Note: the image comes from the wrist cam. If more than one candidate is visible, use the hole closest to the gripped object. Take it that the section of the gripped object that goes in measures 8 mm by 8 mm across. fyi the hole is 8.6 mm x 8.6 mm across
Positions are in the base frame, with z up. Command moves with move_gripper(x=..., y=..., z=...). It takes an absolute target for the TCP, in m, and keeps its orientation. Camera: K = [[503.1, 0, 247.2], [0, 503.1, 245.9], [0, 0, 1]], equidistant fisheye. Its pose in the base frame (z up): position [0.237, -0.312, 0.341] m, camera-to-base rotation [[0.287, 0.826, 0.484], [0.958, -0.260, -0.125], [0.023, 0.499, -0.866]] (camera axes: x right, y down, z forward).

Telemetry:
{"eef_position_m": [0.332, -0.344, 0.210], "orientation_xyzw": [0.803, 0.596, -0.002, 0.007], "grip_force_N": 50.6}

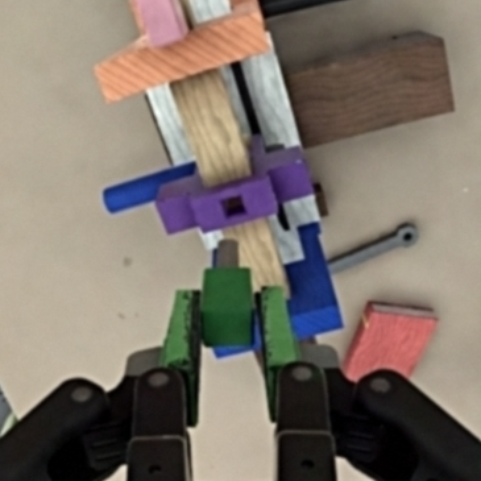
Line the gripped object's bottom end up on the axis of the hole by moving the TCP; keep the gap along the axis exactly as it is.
move_gripper(x=0.333, y=-0.342, z=0.210)
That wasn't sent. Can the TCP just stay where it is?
move_gripper(x=0.332, y=-0.344, z=0.210)
